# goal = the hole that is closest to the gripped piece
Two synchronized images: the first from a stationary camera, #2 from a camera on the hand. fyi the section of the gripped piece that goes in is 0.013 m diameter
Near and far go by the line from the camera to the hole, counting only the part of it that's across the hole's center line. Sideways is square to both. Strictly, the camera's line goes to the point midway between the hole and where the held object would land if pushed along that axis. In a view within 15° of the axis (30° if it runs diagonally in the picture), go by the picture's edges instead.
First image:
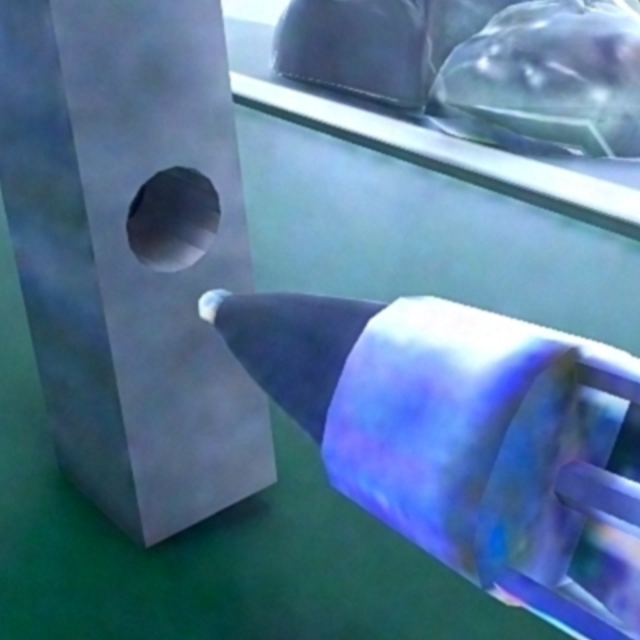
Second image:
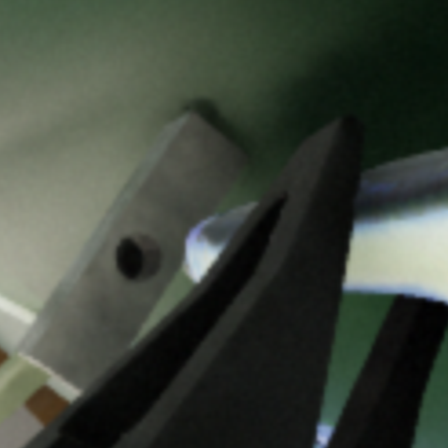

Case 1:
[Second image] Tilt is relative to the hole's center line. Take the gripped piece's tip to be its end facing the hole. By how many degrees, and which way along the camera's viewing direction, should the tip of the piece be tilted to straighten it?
2° toward the camera
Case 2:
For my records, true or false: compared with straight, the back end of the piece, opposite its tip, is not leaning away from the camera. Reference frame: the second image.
True
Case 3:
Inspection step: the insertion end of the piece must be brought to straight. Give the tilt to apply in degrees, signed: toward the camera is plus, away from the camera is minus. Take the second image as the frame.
2°
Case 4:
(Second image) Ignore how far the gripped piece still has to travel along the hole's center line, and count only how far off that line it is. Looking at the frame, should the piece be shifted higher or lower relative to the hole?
Higher
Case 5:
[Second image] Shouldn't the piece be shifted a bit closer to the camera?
Yes
